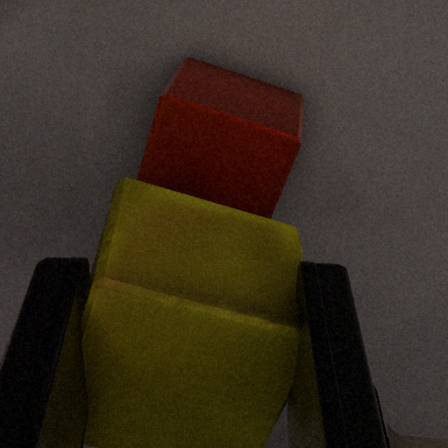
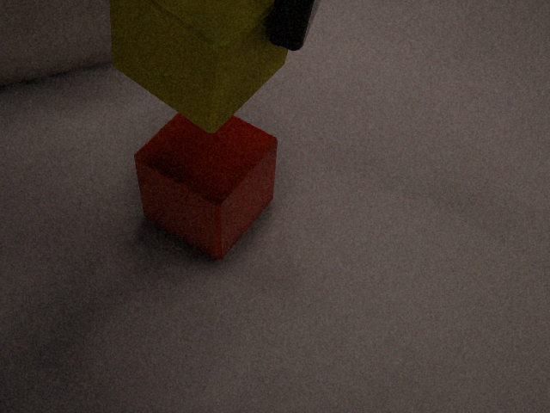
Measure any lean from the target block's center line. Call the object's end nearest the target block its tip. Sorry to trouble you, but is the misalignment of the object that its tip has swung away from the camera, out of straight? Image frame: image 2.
Yes
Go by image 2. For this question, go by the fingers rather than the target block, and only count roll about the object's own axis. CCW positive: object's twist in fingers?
-16°
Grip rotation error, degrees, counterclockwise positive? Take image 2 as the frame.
-16°
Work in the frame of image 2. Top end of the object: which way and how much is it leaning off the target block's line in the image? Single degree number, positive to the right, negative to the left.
6°
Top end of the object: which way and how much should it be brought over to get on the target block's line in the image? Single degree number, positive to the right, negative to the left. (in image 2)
-6°
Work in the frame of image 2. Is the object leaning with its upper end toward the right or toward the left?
Its upper end is leaning toward the right.
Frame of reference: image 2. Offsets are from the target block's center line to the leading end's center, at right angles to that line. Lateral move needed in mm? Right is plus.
0.7 mm
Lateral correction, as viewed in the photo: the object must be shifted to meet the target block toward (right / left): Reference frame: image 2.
Right
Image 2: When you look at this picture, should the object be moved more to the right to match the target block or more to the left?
right
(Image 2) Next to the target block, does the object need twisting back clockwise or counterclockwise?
counterclockwise
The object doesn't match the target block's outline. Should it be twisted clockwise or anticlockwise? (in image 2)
anticlockwise
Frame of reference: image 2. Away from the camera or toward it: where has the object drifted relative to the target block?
Toward it
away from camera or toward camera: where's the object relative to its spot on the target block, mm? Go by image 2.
toward camera, 2.1 mm
